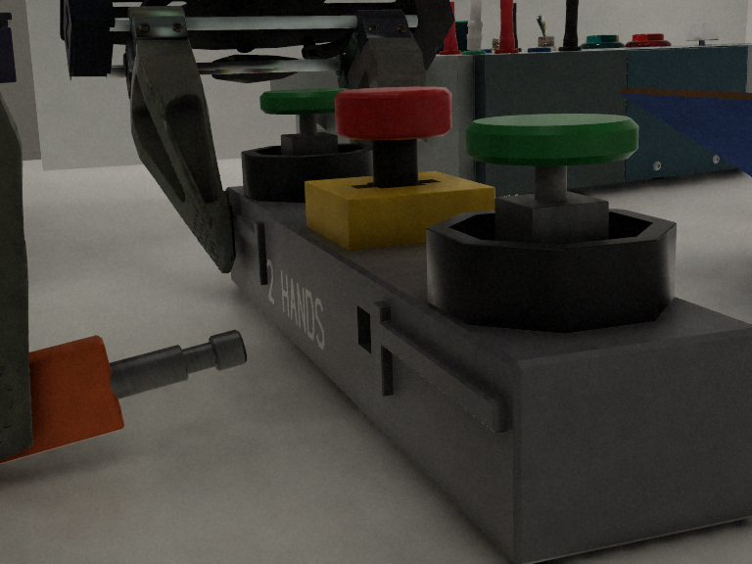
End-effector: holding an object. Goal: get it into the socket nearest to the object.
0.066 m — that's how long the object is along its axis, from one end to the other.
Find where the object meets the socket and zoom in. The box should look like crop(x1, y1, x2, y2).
crop(70, 154, 480, 564)
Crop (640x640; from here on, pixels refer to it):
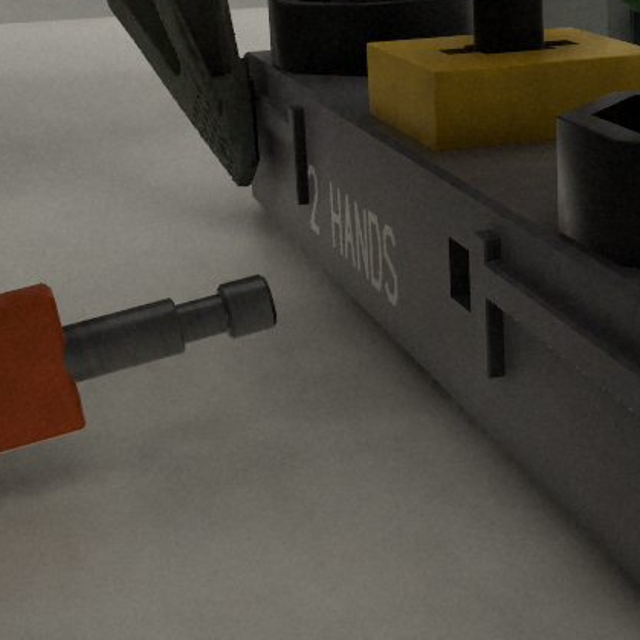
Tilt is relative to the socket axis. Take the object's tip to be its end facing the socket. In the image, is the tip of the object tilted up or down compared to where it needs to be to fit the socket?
up
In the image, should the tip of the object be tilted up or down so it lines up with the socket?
down
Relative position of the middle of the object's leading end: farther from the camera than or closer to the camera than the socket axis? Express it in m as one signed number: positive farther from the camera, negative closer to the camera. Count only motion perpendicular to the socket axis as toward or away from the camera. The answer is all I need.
-0.0004
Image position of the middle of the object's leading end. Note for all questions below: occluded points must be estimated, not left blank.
(269, 300)
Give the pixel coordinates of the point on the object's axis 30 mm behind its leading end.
(57, 357)
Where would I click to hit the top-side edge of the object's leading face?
(262, 272)
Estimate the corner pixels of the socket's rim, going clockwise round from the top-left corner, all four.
(448, 236), (468, 250), (471, 313), (451, 296)
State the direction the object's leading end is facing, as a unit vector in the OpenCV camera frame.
[0.93, -0.24, 0.28]
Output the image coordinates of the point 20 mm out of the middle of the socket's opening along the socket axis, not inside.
(327, 291)
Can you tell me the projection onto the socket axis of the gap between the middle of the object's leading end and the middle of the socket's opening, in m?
0.0286 m
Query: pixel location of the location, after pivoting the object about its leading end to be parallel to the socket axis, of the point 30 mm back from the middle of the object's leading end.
(52, 329)
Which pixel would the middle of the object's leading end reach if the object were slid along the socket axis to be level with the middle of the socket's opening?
(460, 274)
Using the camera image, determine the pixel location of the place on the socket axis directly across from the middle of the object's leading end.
(269, 299)
